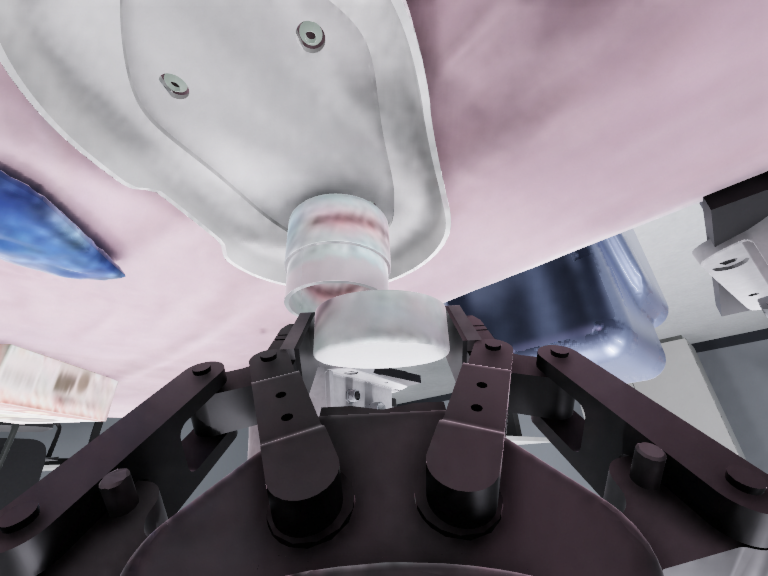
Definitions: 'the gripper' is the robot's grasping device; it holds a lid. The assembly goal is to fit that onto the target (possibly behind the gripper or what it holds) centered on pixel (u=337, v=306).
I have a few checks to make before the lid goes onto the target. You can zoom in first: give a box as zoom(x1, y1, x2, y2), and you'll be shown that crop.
zoom(220, 130, 600, 510)
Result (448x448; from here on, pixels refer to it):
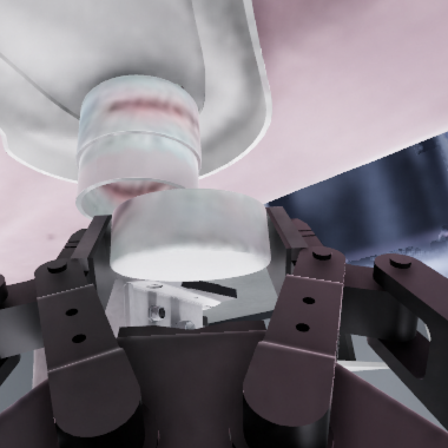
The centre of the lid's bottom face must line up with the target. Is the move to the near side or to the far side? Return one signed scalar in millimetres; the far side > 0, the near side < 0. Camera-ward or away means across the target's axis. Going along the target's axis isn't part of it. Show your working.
Leading end at (189, 216), target at (138, 207)
Gap along the axis ≈ 4.4 mm
Pushed straight on, it lands at (188, 205)
Its miss has a component of 1.4 px to the near side
Scale that way ≈ 1.12 px/mm
Offset = 1.4 / 1.12 = 1.2 mm
=> 1.2
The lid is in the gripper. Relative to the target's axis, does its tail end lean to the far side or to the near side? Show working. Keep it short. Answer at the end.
If it were straight, the lid would be seen about 67° from end-on
It's seen about 72° from end-on
Its tail end leans 72 - 67 = 5° to the far side, so its leading end points to the near side
=> Far side
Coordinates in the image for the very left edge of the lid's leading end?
(112, 217)
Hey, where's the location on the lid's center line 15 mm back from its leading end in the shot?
(190, 256)
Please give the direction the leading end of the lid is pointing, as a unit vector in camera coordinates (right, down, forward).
[-0.03, -0.92, 0.38]
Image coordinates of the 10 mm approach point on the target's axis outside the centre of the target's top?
(138, 232)
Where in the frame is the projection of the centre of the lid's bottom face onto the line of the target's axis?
(138, 218)
